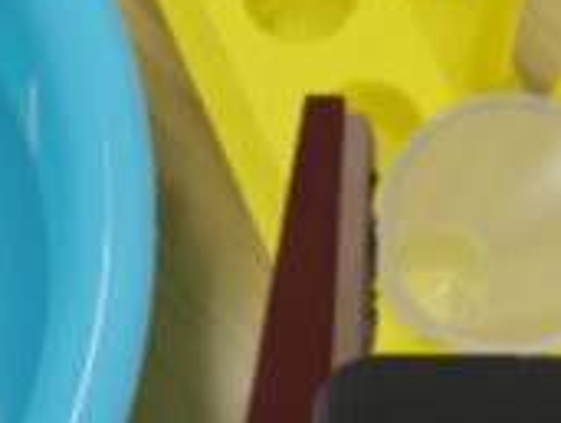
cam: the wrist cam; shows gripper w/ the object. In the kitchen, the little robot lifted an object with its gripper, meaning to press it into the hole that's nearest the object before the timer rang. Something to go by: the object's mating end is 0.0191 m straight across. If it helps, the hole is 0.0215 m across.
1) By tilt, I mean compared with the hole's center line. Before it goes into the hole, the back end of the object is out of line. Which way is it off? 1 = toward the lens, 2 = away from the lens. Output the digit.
1
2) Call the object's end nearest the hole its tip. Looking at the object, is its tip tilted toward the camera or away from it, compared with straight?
away
